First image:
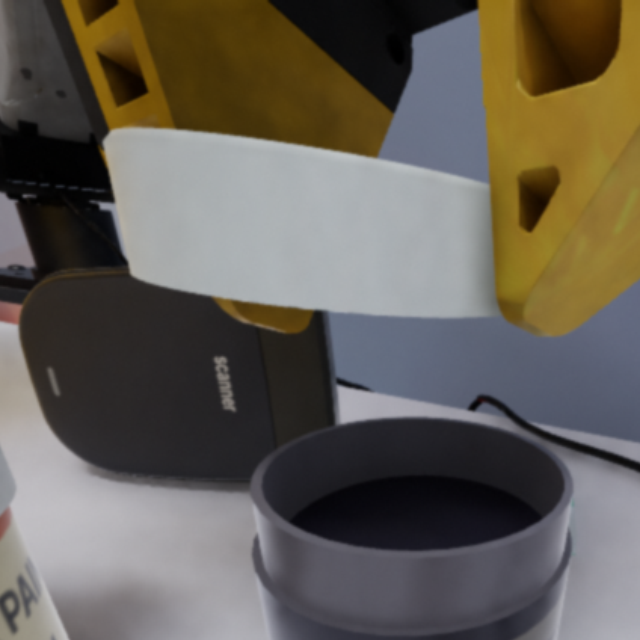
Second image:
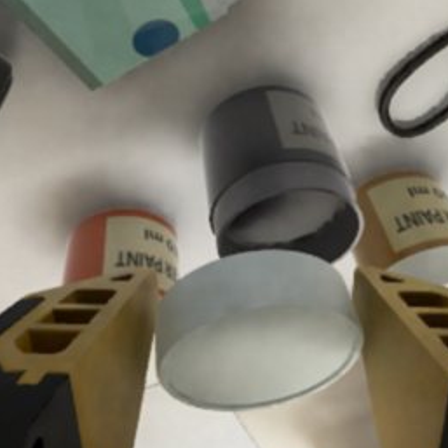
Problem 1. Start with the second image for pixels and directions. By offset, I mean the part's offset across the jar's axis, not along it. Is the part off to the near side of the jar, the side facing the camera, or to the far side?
near
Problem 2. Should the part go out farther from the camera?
Yes
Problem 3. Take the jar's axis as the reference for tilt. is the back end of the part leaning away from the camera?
no
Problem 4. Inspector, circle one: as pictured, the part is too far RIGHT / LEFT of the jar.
Left
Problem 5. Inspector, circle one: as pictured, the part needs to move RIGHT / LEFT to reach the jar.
Right
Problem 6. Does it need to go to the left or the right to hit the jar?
right
